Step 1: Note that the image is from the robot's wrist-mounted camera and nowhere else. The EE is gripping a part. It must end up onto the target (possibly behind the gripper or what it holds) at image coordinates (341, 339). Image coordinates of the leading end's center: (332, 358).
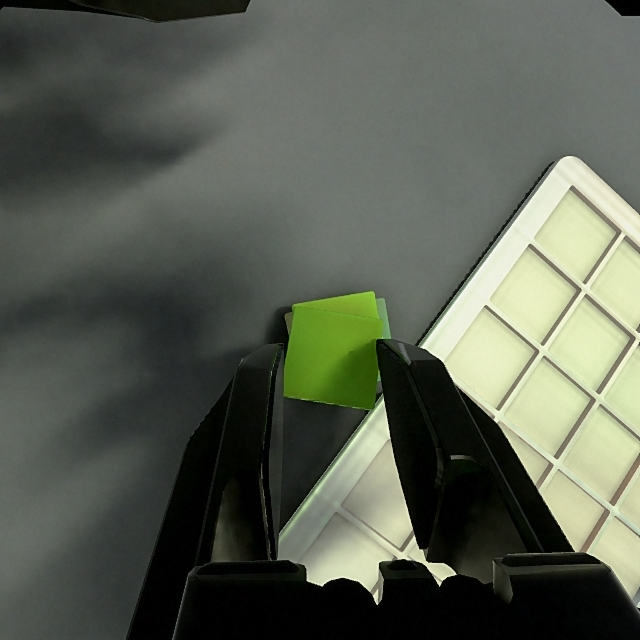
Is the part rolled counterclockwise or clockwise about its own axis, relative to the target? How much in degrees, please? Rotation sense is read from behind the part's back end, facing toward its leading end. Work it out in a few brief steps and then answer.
Across its leading end, its midline runs from (287, 351) to (377, 365)
Matched to the target, that would run from (287, 367) to (376, 349)
So it's rolled about 21° clockwise
Answer: clockwise, 21°
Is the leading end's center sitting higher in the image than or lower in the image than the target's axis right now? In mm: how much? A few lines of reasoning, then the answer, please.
Leading end at (332, 358), target at (341, 339)
Gap along the axis ≈ 6.6 mm
Pushed straight on, it lands at (328, 356)
Its miss has a component of 17.6 px down in the image
Scale that way ≈ 3.21 px/mm
Offset = 17.6 / 3.21 = 5.5 mm
Answer: lower, 5.5 mm
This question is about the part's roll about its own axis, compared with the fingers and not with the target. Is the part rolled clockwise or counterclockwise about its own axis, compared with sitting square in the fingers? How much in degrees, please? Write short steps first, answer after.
Across its leading end, its midline runs from (287, 351) to (377, 365)
Square in the fingers, that would run from (287, 358) to (377, 357)
So it's rolled about 9° clockwise
Answer: clockwise, 9°
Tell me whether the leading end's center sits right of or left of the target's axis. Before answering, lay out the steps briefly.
Leading end at (332, 358), target at (341, 339)
Gap along the axis ≈ 6.6 mm
Pushed straight on, it lands at (328, 356)
Its miss has a component of 12.9 px left
Scale that way ≈ 3.15 px/mm
Offset = 12.9 / 3.15 = 4.1 mm
Answer: left
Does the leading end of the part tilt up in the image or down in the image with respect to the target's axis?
down
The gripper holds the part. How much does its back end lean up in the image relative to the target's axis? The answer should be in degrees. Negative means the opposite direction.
+16
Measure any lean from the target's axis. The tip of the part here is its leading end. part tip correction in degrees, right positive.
-6
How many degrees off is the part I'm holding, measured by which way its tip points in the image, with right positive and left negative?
6°
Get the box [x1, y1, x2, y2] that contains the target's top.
[291, 290, 389, 390]
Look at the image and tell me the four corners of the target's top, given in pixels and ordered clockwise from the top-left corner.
(291, 304), (374, 290), (389, 373), (307, 390)
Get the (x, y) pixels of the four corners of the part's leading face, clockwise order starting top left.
(295, 309), (381, 322), (372, 411), (279, 396)
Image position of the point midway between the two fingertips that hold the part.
(332, 351)
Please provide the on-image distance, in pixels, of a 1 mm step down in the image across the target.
3.2
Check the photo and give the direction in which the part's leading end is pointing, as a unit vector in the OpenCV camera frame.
[-0.04, 0.32, 0.95]
